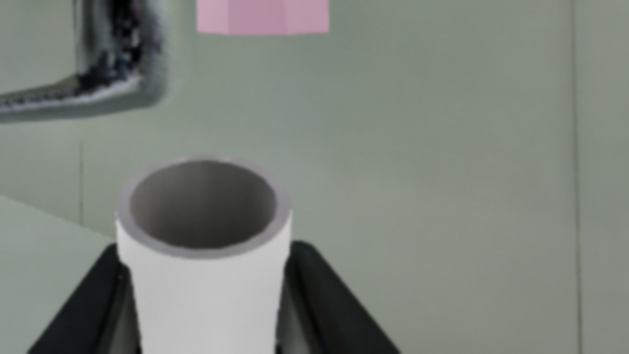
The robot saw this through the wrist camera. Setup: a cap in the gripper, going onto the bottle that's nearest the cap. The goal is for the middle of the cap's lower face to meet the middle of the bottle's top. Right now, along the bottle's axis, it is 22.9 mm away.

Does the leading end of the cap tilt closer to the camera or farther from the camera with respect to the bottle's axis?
closer

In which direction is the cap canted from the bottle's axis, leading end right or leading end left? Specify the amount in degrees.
1° right

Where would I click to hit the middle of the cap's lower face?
(203, 200)

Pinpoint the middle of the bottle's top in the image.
(264, 30)

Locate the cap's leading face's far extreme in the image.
(206, 154)

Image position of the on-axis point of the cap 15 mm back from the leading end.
(204, 292)

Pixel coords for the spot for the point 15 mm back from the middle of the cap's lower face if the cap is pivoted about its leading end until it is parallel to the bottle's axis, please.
(205, 311)

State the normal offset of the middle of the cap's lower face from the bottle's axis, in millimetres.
8.7
